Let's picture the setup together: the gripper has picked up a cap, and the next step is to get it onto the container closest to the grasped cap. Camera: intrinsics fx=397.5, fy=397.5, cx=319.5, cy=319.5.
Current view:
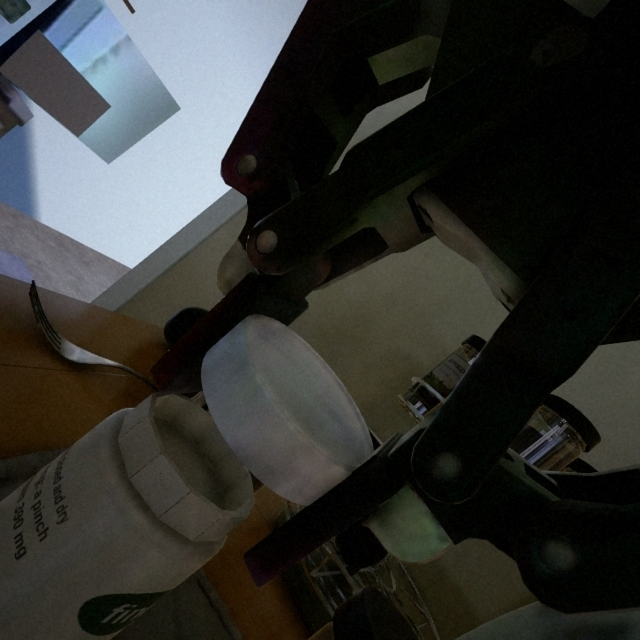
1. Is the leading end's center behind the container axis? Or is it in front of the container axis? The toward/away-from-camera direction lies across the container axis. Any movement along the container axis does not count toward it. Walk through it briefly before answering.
Leading end at (273, 417), container at (206, 449)
Gap along the axis ≈ 18.3 mm
Pushed straight on, it lands at (210, 469)
Its miss has a component of 8.8 px toward the viewer
Scale that way ≈ 1.85 px/mm
Offset = 8.8 / 1.85 = 4.8 mm
Answer: In front

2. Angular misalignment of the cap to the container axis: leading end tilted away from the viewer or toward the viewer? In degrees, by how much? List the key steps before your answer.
Leading end at (273, 417)
10 mm back along its center line: (306, 390)
If it were straight, that would be at (308, 389)
The difference has a component of 1.3 px toward the viewer
At about 0.57 px/mm, that's 1.3 / 0.57 = 2.3 mm
Its back end leans asin(2.3 / 10) = 13° that way, so its leading end points away from the viewer
Answer: Away, 13 deg

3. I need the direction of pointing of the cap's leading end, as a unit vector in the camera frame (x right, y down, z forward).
[-0.74, 0.64, 0.22]
